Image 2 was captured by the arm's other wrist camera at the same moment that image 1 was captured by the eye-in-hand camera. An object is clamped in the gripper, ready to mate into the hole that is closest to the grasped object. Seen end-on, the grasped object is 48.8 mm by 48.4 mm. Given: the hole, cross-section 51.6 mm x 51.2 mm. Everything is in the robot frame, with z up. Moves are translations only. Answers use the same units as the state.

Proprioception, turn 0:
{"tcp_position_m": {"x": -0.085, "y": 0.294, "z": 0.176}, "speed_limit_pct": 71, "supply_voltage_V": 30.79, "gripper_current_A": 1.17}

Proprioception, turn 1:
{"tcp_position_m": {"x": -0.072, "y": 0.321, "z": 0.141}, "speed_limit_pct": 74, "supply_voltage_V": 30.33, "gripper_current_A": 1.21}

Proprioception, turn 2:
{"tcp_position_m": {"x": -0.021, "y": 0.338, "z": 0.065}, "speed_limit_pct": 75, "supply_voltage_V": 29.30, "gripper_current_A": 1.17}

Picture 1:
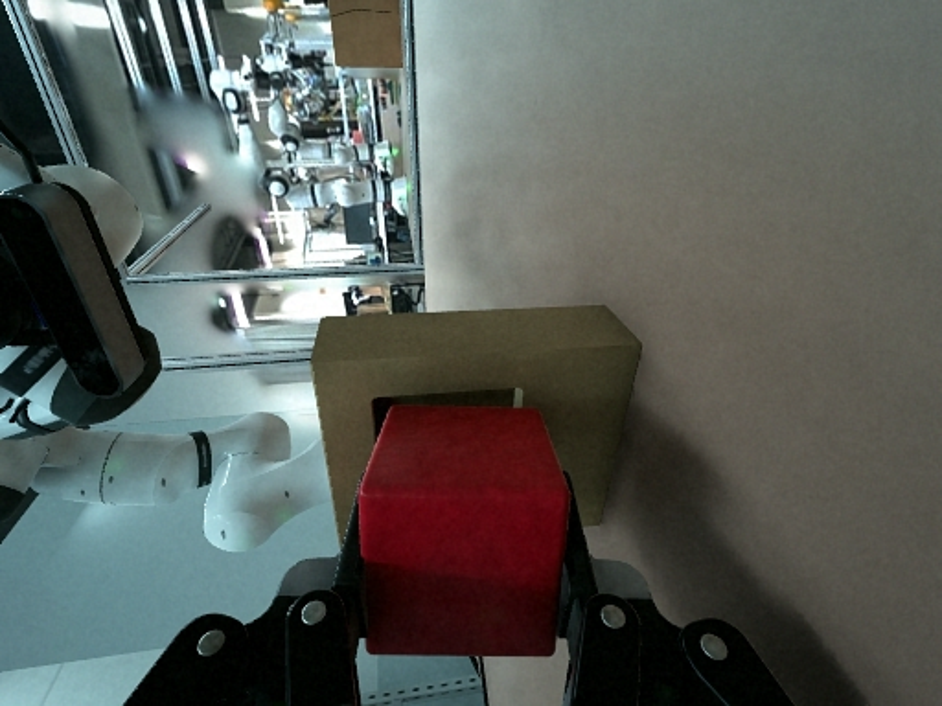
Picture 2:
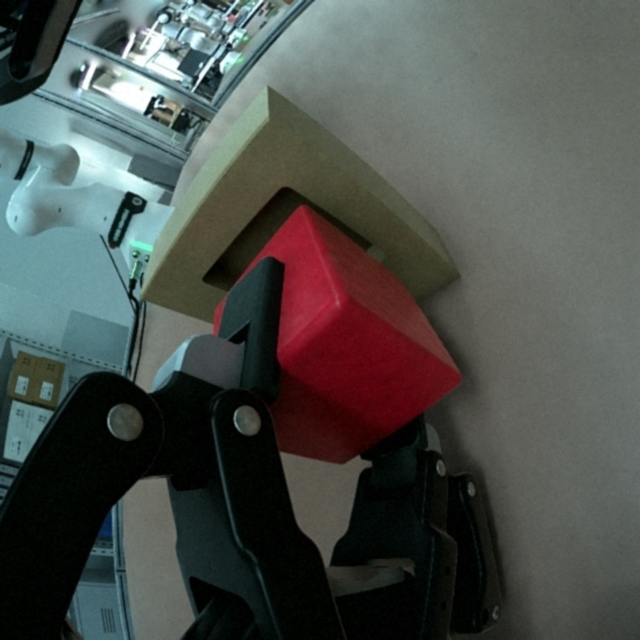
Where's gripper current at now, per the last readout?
1.17 A
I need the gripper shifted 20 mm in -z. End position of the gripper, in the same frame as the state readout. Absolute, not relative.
{"x": -0.021, "y": 0.338, "z": 0.045}
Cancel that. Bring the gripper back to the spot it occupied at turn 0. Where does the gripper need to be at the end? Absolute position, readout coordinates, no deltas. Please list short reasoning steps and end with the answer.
Now at {"x": -0.021, "y": 0.338, "z": 0.065}
Move by {"x": -0.064, "y": -0.044, "z": 0.111}
x: -0.021 - 0.064 = -0.085
y: 0.338 - 0.044 = 0.294
z: 0.065 + 0.111 = 0.176
Answer: {"x": -0.085, "y": 0.294, "z": 0.176}
